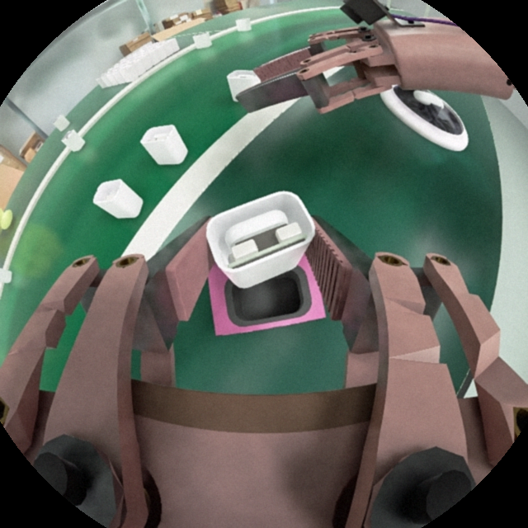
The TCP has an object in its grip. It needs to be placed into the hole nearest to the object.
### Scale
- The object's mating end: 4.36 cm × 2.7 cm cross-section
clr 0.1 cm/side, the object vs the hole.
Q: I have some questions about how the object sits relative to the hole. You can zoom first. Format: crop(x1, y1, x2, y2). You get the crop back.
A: crop(200, 170, 400, 370)
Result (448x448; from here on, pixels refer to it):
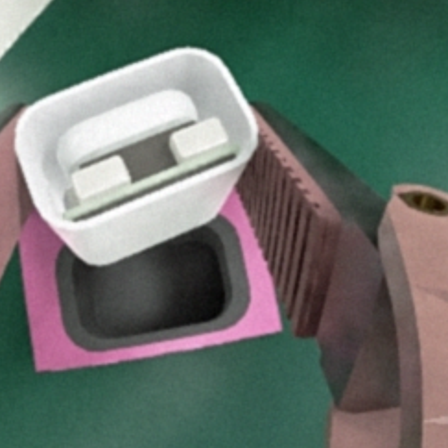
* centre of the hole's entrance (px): (150, 281)
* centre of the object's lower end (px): (139, 201)
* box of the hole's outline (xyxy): [71, 224, 232, 338]
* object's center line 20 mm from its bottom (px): (138, 176)
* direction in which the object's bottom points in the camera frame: [0.01, 0.26, 0.96]
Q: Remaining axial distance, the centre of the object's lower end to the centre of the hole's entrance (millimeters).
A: Unclear when looking along the axis: probably 3 to 17 mm. A look from the side would settle it.
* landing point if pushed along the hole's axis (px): (143, 211)
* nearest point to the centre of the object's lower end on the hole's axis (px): (147, 277)
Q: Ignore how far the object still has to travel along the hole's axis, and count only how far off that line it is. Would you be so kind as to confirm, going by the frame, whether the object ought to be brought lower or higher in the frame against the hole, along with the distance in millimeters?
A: Lower, 21.0 mm
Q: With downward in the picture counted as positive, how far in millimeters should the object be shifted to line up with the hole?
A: +21.0 mm
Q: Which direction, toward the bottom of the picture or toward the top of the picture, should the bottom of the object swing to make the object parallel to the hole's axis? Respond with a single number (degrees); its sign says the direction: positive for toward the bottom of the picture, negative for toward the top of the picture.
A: -1
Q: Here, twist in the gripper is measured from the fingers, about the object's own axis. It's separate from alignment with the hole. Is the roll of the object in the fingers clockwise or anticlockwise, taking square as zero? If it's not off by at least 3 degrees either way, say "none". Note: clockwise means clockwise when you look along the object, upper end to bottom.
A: anticlockwise
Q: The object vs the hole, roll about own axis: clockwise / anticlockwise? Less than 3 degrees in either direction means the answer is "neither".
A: anticlockwise
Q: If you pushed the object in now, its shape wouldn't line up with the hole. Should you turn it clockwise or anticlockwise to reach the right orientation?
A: Turn it clockwise.
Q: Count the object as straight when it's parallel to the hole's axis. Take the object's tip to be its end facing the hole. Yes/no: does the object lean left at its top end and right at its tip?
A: no
